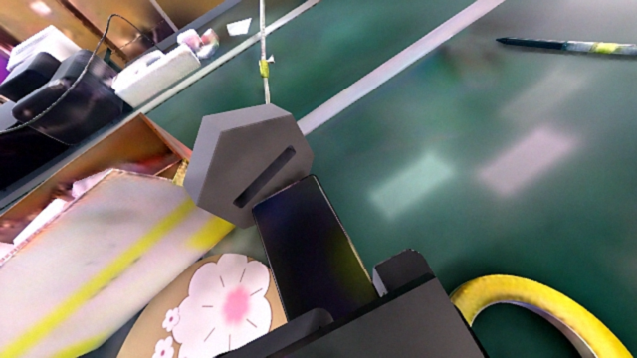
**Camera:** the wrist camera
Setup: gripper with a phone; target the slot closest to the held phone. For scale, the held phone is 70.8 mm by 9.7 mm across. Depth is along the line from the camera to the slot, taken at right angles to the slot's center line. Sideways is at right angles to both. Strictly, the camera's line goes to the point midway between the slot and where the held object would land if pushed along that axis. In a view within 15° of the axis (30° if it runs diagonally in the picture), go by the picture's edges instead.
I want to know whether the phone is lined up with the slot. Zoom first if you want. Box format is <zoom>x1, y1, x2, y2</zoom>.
<zoom>170, 70, 440, 340</zoom>
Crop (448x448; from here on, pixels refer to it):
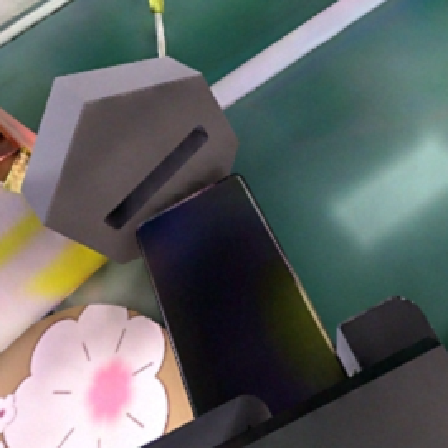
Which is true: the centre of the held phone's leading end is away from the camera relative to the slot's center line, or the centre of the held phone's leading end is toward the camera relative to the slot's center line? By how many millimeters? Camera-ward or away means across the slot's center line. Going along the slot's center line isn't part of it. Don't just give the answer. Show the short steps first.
Leading end at [188, 200], slot at [159, 176]
Gap along the axis ≈ 11.7 mm
Pushed straight in, it lands at [176, 190]
Its miss has a component of 22.2 px away from the camera
Scale that way ≈ 1.17 px/mm
Offset = 22.2 / 1.17 = 19.0 mm
=> Away, 19.0 mm
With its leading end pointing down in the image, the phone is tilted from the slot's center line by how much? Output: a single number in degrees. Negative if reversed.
-22
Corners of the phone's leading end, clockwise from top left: [134, 224], [235, 170], [239, 177], [142, 229]
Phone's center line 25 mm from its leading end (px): [203, 236]
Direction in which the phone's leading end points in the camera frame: [-0.42, -0.78, 0.47]
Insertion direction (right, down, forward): [-0.68, -0.48, 0.55]
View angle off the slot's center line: 45°
